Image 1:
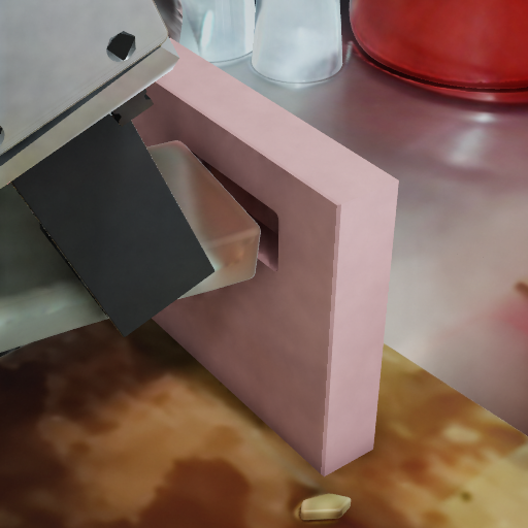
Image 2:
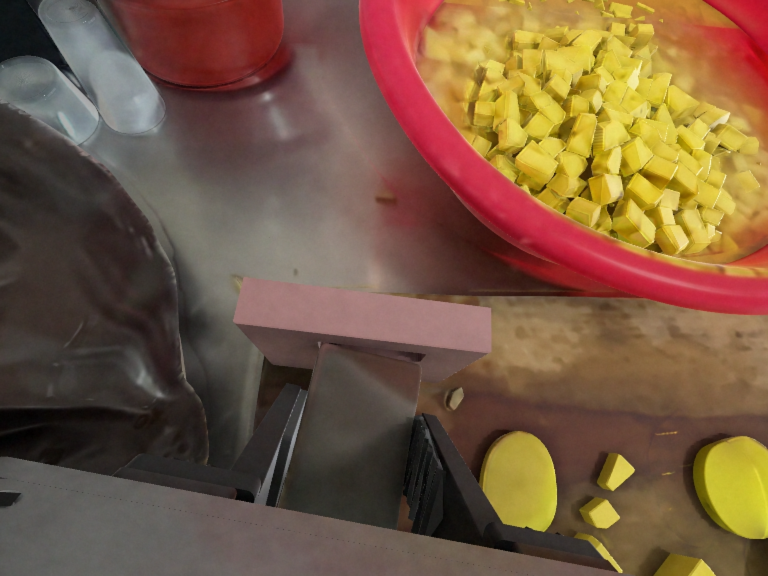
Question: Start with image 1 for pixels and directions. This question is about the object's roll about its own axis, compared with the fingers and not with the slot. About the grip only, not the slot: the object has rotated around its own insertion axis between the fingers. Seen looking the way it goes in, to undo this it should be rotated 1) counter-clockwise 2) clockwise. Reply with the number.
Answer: 1
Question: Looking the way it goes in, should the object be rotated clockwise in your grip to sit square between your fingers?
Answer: No
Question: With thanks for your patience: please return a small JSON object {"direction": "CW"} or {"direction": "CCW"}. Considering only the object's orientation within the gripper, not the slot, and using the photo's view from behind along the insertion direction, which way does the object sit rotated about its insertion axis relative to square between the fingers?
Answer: {"direction": "CW"}
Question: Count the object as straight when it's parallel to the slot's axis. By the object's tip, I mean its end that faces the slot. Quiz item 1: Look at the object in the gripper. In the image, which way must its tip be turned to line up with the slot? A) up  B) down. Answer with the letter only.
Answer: A
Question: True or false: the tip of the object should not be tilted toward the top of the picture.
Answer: False
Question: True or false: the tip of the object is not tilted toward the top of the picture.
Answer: True
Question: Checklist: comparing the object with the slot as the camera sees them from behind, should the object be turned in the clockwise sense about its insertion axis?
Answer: No
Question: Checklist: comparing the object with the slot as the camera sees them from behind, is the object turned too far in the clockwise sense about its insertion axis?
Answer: Yes
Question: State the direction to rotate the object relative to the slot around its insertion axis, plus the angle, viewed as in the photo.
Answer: counterclockwise, 7.1°
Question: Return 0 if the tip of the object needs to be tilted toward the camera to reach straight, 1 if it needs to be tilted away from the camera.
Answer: 1
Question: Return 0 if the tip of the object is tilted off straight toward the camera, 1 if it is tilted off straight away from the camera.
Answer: 0
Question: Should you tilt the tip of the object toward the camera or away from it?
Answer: away
